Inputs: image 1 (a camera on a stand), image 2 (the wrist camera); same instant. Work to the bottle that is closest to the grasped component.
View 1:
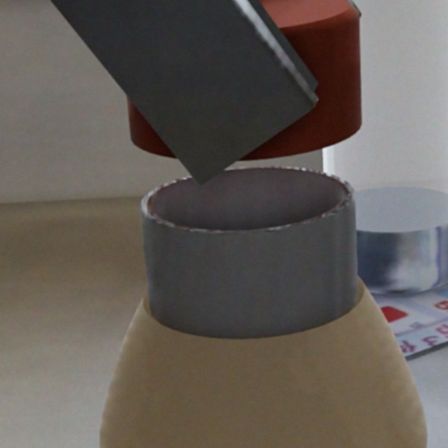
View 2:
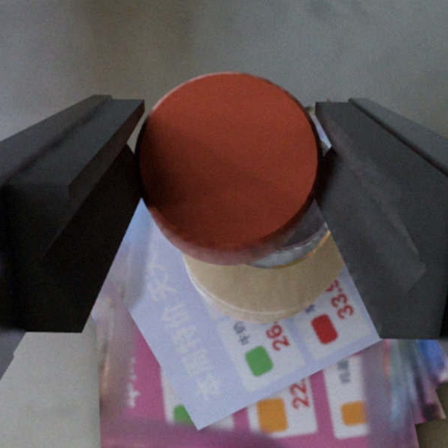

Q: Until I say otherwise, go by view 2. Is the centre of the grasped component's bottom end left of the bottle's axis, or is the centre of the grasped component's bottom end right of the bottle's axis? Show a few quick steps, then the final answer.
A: Leading end at (228, 184), bottle at (274, 187)
Gap along the axis ≈ 8.8 mm
Pushed straight on, it lands at (228, 194)
Its miss has a component of 44.6 px left
Scale that way ≈ 3.88 px/mm
Offset = 44.6 / 3.88 = 11.5 mm
So: left

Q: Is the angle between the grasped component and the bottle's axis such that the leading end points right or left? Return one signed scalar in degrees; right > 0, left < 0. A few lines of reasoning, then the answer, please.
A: Leading end at (228, 184)
20 mm back along its center line: (227, 156)
If it were straight, that would be at (227, 156)
The difference has a component of 0.4 px right
At about 4.8 px/mm, that's 0.4 / 4.8 = 0.1 mm
Its tail end leans asin(0.1 / 20) = 0° that way
So: 0

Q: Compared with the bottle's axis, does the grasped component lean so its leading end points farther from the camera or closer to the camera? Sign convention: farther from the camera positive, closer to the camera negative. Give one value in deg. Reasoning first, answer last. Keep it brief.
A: If it were straight, the grasped component would be seen about 17° from end-on
It's seen about 17° from end-on
Its tail end leans 17 - 17 = 0°
So: 0

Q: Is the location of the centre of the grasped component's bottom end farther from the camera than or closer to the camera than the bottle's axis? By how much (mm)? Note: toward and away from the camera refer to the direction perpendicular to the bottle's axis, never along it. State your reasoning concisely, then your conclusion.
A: View 2: leading end at (228, 184), bottle at (274, 187)
View 1: leading end at (245, 127), bottle at (246, 197)
Let g be the gap along the axis, d the offset away from view 2's camera, and s the offset to the right in view 2
s ≈ -11.5 mm
In view 2 it looks -2.0 mm out along the axis: 0.29 g + 0.95 d + 0.13 s = -2.0
In view 1 it looks 12.1 mm out along the axis: 0.95 g - 0.1 d - 0.3 s = 12.1
Solving: g = 8.8 mm, d = -3.2 mm
So: closer, 3.2 mm
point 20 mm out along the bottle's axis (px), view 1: (238, 78)
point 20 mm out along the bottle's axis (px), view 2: (280, 161)
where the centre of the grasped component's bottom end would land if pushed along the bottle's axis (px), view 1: (248, 175)

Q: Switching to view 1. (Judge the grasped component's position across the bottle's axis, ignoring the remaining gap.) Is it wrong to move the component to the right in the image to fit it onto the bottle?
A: Yes

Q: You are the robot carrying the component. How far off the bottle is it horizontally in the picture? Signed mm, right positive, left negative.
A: +0.6 mm
